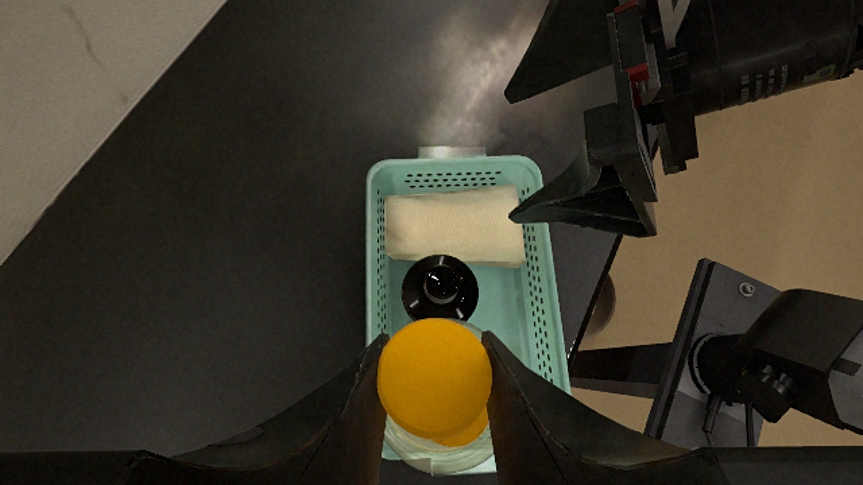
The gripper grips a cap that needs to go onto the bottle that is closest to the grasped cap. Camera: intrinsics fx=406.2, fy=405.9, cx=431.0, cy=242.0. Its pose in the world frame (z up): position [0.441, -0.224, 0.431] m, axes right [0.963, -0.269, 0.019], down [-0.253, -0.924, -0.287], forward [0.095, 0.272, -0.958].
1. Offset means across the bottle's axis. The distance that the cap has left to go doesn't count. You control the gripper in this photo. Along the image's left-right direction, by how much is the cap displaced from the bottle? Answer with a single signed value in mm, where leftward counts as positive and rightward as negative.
+8.1 mm

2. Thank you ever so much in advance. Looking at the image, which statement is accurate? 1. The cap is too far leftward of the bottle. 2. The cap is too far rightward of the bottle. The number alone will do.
1

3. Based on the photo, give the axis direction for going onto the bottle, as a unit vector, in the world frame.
[0.00, 0.00, -1.00]

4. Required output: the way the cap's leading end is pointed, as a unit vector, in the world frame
[0.00, -0.20, -0.98]

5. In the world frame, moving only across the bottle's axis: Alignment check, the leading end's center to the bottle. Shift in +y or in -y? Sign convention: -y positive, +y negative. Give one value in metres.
0.0119

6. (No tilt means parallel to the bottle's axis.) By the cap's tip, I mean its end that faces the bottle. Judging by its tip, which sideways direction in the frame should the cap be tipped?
Left

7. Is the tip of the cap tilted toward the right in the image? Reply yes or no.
yes

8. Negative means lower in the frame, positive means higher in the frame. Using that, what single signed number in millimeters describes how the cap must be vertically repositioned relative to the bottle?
-10.1 mm

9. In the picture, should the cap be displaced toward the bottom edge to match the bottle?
Yes

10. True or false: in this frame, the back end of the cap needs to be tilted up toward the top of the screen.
False

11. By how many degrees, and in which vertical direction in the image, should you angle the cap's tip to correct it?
11° up
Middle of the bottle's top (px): (453, 406)
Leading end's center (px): (435, 382)
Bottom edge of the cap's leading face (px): (435, 440)
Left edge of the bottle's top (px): (418, 406)
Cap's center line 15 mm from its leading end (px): (433, 373)
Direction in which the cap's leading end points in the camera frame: [0.03, 0.47, 0.88]
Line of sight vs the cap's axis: 9°
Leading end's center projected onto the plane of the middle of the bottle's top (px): (432, 378)
